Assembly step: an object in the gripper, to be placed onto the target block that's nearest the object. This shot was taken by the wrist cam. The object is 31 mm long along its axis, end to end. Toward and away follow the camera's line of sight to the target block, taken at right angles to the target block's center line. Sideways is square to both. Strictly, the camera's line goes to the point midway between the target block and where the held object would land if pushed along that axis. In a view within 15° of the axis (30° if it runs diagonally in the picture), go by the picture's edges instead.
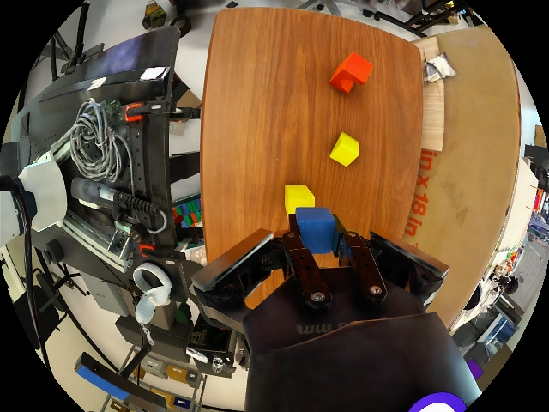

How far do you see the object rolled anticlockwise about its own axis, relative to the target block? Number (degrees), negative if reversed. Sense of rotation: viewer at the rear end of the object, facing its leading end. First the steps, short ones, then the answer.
Across its leading end, its midline runs from (294,221) to (326,222)
Matched to the target block, that would run from (294,221) to (326,221)
So it's rolled about 1° clockwise
Answer: -1

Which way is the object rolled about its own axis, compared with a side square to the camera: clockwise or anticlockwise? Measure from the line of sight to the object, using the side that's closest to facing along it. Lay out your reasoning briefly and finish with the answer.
Across its leading end, its midline runs from (294,221) to (326,222)
Square to the camera, that would run from (294,226) to (325,217)
So it's rolled about 20° clockwise
Answer: clockwise
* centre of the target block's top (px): (301,209)
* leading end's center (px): (310,221)
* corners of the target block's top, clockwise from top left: (288,196), (315,196), (313,221), (288,222)
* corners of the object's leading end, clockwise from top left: (294,206), (328,206), (324,236), (293,236)
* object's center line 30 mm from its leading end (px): (315,238)
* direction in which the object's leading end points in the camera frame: [0.04, -0.35, 0.94]
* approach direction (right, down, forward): [-0.01, -0.31, 0.95]
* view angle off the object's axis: 26 degrees
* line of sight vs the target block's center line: 21 degrees

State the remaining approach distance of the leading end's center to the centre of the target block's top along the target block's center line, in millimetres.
Unclear from this far: probably 28 to 50 mm. A closer look would help.
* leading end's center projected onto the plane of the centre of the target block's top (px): (304,209)
